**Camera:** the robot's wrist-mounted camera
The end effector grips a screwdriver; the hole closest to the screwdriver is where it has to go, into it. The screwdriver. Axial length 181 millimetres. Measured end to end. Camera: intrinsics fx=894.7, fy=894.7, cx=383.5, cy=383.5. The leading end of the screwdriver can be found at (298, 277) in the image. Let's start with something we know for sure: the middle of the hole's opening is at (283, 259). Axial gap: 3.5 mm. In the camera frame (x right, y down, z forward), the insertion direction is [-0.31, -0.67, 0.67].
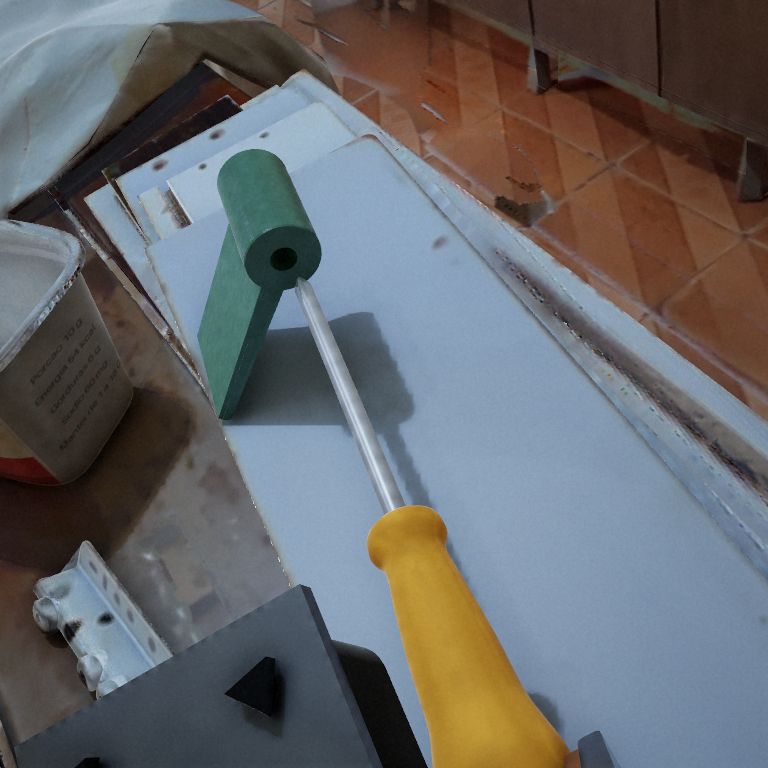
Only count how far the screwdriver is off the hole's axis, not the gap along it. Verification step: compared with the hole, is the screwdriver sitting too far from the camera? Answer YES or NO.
YES

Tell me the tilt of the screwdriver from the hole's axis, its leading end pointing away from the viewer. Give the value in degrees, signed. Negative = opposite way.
1

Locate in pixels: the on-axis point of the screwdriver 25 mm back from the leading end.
(321, 334)

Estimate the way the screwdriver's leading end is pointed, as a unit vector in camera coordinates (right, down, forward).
[-0.31, -0.66, 0.68]

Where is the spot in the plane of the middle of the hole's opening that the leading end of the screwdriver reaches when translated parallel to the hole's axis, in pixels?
(295, 269)
